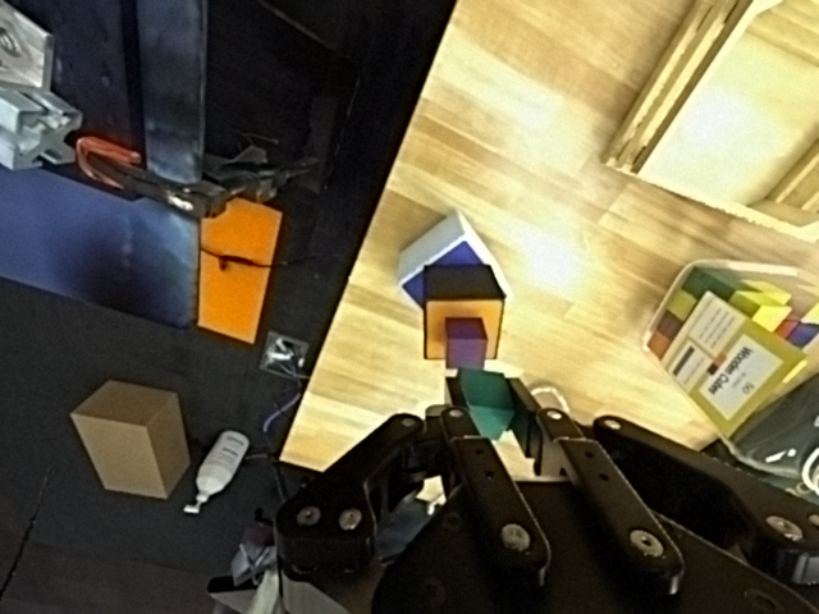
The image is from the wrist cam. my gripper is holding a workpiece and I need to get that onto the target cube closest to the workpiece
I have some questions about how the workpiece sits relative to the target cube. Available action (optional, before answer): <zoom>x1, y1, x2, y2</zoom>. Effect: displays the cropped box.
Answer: <zoom>420, 300, 550, 430</zoom>
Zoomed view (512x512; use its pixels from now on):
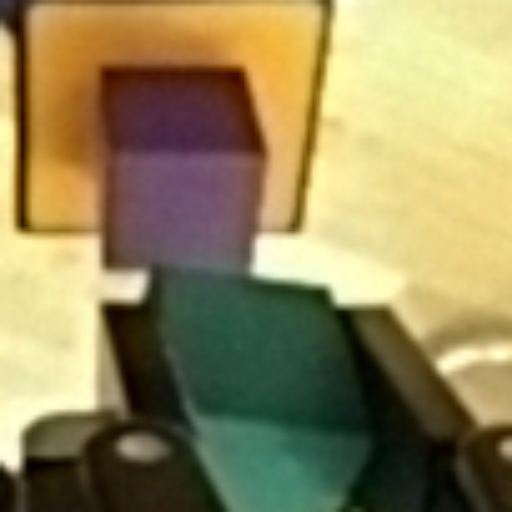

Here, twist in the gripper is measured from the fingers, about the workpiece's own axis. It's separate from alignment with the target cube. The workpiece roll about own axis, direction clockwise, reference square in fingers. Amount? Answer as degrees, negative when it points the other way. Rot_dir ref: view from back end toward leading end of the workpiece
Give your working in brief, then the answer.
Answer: Across its leading end, its midline runs from (129, 320) to (304, 344)
Square in the fingers, that would run from (127, 330) to (307, 334)
So it's rolled about 10° clockwise
=> 10

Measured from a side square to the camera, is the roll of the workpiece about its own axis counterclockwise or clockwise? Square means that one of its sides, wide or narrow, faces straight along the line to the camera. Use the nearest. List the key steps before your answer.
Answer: Across its leading end, its midline runs from (129, 320) to (304, 344)
Square to the camera, that would run from (128, 344) to (308, 320)
So it's rolled about 23° clockwise
=> Clockwise

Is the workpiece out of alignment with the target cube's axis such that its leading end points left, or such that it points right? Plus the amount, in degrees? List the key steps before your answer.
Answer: Leading end at (217, 332)
20 mm back along its center line: (238, 455)
If it were straight, that would be at (239, 449)
The difference has a component of 1.6 px left
At about 7.98 px/mm, that's 1.6 / 7.98 = 0.2 mm
Its back end leans asin(0.2 / 20) = 1° that way, so its leading end points right
=> 1 degree right

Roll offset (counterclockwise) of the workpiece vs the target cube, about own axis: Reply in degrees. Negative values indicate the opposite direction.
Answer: -10

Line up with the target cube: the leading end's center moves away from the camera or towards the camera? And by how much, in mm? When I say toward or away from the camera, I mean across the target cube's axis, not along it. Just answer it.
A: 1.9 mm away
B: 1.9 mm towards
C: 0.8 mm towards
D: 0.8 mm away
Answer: A

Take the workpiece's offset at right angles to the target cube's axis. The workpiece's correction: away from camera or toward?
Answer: Away from the camera.

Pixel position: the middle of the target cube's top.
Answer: (184, 217)

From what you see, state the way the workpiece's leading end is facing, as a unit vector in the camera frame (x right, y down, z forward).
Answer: [0.03, -0.57, 0.82]

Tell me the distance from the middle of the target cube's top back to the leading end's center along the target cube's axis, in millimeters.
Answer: 26.9

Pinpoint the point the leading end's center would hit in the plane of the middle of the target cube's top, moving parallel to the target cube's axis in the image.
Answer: (193, 206)

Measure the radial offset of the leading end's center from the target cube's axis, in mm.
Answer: 2.6
